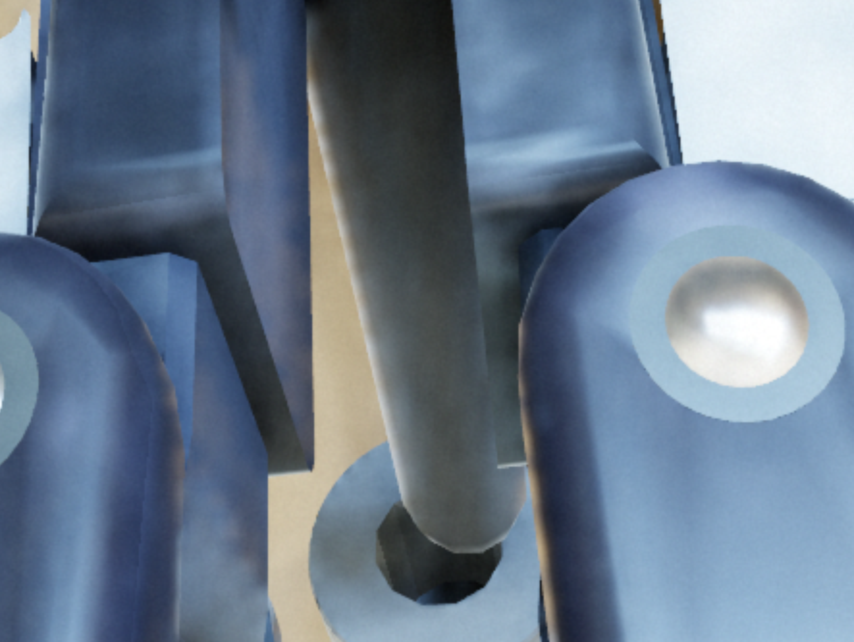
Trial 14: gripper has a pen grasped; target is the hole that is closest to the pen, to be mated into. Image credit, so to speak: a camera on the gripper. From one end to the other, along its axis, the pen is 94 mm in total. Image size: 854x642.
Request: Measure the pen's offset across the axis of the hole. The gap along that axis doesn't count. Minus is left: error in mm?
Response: 3 mm

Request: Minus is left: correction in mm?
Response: -3 mm

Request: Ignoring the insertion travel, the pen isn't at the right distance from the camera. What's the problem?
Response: It's too close to the camera.

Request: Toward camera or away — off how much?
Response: 1 mm toward the camera.

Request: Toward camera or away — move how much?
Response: 1 mm away from the camera.
